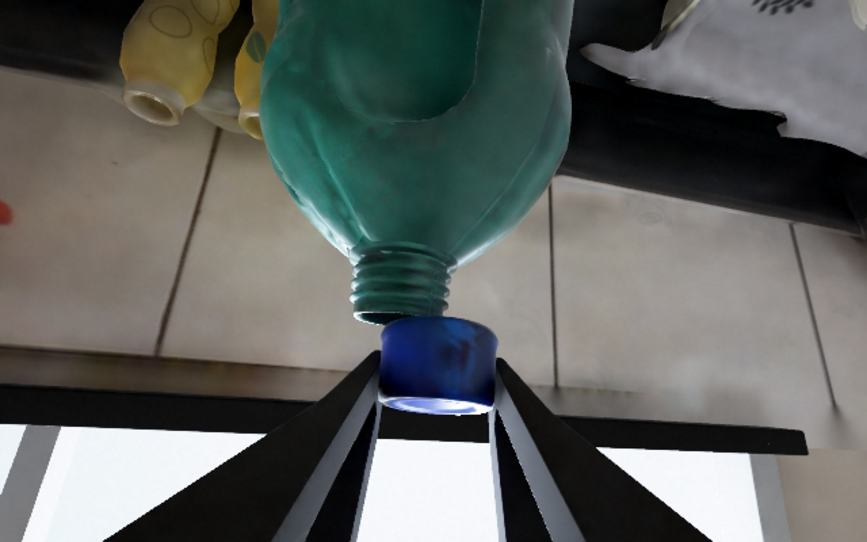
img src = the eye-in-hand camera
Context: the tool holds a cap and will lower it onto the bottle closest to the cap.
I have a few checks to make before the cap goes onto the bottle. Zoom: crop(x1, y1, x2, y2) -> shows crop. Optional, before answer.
crop(340, 170, 640, 470)
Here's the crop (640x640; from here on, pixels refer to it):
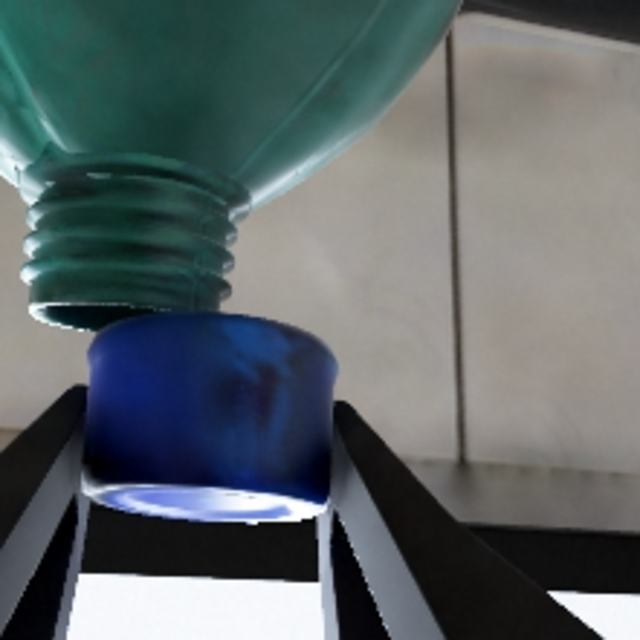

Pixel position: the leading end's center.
(212, 354)

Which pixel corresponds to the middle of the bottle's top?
(123, 321)

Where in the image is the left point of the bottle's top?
(27, 314)

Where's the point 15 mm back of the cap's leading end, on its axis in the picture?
(206, 464)

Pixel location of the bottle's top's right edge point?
(218, 329)

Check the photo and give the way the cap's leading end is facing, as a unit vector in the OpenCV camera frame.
[0.06, -0.88, 0.46]

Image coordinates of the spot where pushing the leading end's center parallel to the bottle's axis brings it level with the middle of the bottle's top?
(214, 327)

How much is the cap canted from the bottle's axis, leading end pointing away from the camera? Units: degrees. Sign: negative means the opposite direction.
10

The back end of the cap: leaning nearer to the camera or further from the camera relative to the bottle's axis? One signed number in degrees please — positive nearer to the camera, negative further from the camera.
10

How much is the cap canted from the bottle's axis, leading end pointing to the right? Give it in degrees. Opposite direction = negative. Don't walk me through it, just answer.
0

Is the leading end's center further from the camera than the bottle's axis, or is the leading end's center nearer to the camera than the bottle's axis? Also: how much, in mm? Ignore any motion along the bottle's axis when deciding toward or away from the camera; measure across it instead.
Unclear from this view: probably between 8 mm nearer and 3 mm further. A closer look or another angle would help.

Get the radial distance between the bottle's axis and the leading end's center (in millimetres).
13
